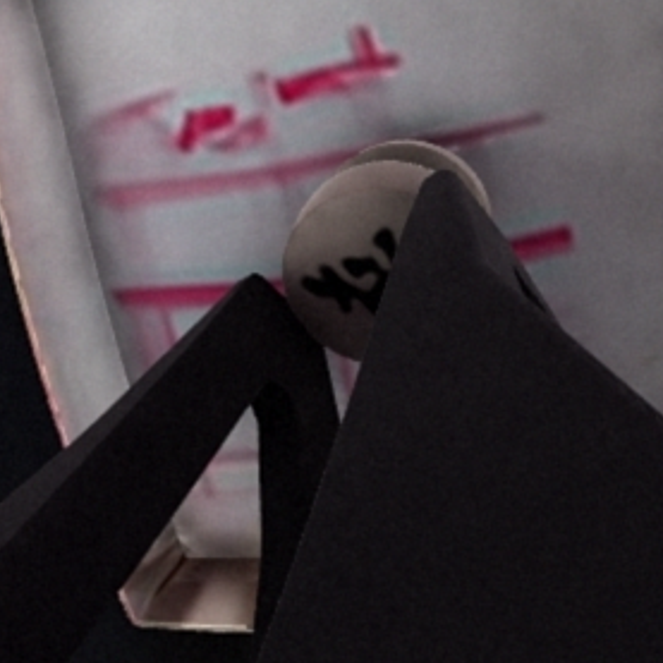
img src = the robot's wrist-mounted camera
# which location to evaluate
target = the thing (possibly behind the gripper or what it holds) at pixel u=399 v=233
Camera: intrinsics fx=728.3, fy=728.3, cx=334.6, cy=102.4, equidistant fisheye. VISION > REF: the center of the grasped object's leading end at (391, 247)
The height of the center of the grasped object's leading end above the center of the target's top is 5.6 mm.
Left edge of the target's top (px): (311, 230)
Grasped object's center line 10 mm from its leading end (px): (382, 283)
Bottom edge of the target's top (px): (398, 320)
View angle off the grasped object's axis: 27.9 degrees
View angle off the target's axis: 12.9 degrees
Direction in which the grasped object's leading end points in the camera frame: [0.18, -0.27, 0.95]
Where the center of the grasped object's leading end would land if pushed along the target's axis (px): (397, 241)
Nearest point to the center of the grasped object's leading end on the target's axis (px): (392, 239)
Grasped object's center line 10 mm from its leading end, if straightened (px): (377, 262)

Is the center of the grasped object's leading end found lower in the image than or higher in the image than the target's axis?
Lower

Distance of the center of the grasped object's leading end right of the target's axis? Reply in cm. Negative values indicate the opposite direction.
-0.02

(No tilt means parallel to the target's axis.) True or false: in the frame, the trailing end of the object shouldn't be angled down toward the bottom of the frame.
True

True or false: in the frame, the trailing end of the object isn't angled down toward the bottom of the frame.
False
